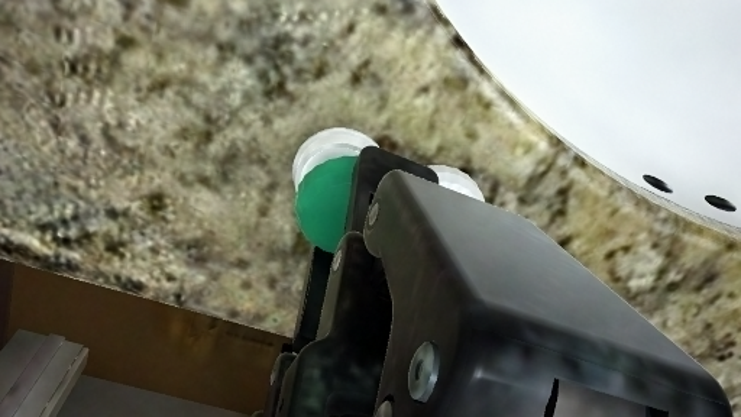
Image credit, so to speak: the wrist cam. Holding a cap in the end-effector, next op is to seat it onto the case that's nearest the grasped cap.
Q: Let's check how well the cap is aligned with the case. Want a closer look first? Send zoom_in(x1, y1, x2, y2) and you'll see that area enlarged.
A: zoom_in(230, 30, 440, 240)
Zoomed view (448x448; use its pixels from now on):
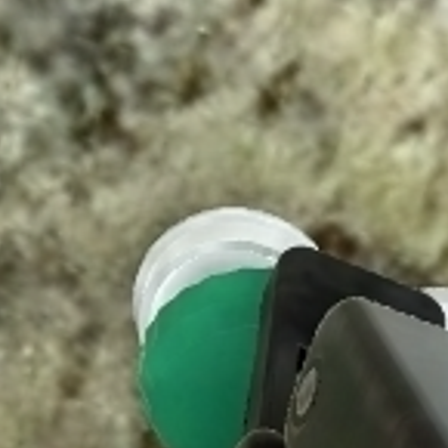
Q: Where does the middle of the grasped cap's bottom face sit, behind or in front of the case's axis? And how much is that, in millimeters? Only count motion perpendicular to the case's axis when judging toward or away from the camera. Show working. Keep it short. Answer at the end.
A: Leading end at (264, 358), case at (233, 329)
Gap along the axis ≈ 15.7 mm
Pushed straight on, it lands at (265, 308)
Its miss has a component of 21.9 px toward the viewer
Scale that way ≈ 6.45 px/mm
Offset = 21.9 / 6.45 = 3.4 mm
=> 3.4 mm in front
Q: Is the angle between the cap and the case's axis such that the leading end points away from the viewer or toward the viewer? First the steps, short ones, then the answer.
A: If it were straight, the cap would be seen about 26° from end-on
It's seen about 45° from end-on
Its back end leans 45 - 26 = 19° away from the viewer, so its leading end points toward the viewer
=> Toward
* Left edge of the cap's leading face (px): (139, 356)
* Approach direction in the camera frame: [-0.01, -0.46, 0.89]
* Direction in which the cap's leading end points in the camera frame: [-0.04, -0.72, 0.70]
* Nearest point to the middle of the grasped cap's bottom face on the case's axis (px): (229, 379)
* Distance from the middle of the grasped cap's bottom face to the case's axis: 5.5 mm
